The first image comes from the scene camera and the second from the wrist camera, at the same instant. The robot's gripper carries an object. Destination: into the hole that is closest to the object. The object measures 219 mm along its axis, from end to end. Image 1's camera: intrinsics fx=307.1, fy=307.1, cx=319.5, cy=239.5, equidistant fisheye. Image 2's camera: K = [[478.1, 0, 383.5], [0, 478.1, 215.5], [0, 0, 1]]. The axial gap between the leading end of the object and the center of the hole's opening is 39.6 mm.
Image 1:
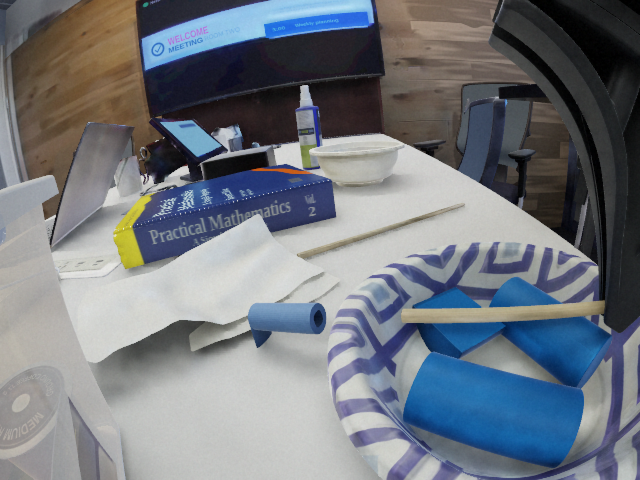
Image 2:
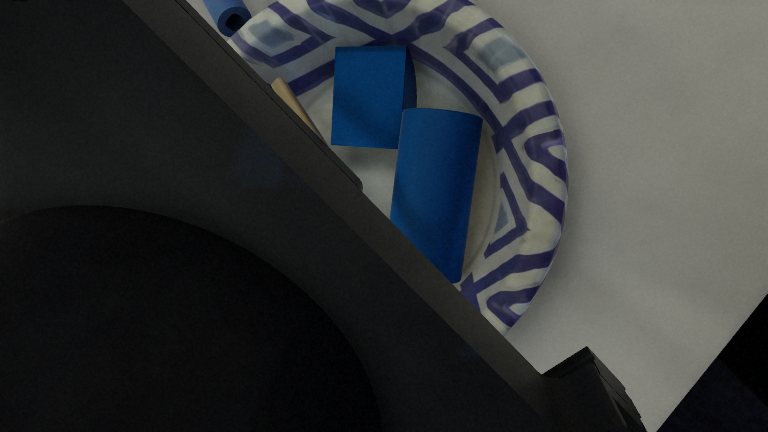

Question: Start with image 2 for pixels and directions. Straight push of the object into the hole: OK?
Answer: No. Swing the object's tail end 2° left and 3° towards the camera, pivoting on its leading end. Move the object 2.5 mm left. Then guide it straight in.
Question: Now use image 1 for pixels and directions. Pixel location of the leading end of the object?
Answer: x=402, y=315
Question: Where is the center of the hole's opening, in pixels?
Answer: x=318, y=318
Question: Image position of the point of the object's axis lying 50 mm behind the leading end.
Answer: x=523, y=313
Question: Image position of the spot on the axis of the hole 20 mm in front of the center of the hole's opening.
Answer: x=357, y=319
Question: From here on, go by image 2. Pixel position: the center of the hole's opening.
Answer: x=235, y=22
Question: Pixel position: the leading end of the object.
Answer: x=277, y=82
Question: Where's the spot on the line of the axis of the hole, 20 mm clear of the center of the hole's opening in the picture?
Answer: x=253, y=53
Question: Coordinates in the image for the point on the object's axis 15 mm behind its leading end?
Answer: x=296, y=110
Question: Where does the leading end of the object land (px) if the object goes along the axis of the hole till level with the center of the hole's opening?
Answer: x=239, y=18
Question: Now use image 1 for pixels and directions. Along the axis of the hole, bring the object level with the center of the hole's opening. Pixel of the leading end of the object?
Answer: x=321, y=316
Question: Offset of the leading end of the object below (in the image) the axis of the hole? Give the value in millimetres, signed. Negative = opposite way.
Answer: -1.2
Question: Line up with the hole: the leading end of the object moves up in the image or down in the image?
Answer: down
